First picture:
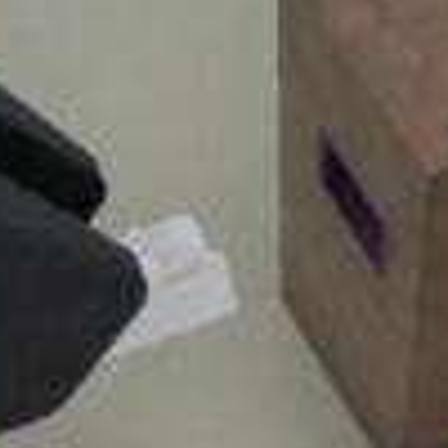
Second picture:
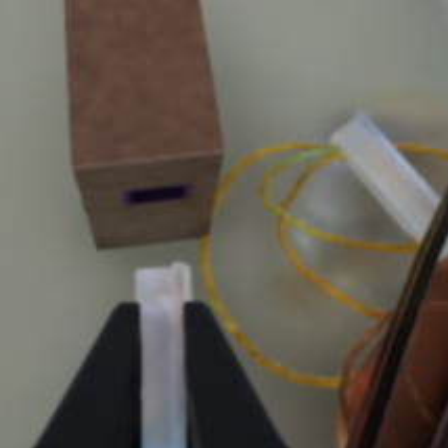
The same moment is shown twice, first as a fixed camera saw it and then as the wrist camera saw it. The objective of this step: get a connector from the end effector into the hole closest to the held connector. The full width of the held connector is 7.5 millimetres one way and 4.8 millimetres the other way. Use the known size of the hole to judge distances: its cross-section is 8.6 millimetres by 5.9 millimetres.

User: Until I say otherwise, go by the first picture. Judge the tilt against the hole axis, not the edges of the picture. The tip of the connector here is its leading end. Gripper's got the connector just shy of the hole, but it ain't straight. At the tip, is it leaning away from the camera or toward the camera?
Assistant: Toward
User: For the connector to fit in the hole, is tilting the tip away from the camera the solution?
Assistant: Yes
